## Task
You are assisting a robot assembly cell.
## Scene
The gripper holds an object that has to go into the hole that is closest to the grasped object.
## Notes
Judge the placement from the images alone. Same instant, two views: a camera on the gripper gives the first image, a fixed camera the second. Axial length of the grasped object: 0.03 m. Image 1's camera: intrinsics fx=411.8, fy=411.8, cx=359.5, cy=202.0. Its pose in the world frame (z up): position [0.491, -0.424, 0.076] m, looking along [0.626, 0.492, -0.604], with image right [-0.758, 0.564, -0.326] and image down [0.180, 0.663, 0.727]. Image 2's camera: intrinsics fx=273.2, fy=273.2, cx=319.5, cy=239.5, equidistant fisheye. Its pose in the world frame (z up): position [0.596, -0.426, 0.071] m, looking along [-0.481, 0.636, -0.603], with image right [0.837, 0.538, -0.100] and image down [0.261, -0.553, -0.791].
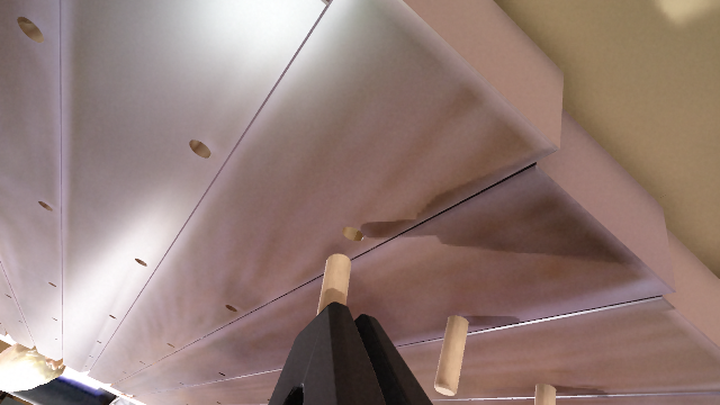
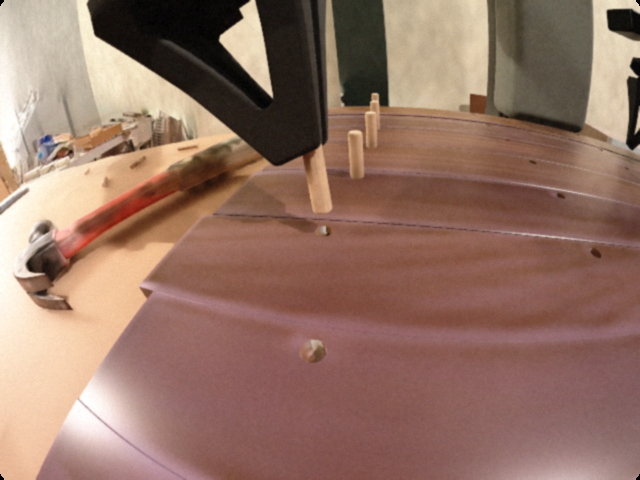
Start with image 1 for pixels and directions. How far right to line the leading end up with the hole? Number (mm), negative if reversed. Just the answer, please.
0

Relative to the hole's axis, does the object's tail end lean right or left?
right

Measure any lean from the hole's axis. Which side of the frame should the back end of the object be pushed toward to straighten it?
Left

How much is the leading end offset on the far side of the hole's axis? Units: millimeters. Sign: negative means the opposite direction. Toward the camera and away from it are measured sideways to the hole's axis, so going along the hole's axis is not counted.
0
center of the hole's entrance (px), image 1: (352, 234)
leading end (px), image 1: (339, 259)
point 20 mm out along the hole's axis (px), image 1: (320, 307)
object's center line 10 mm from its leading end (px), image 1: (333, 298)
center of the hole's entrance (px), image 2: (323, 231)
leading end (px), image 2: (323, 211)
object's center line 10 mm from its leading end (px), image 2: (317, 177)
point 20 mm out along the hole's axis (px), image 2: (316, 170)
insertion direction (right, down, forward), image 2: [0.10, 0.79, 0.60]
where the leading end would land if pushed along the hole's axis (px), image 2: (325, 232)
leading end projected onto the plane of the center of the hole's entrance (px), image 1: (350, 234)

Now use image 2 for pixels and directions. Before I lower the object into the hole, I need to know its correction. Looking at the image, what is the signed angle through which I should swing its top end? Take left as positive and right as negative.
-4°

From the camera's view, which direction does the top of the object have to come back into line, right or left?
Right
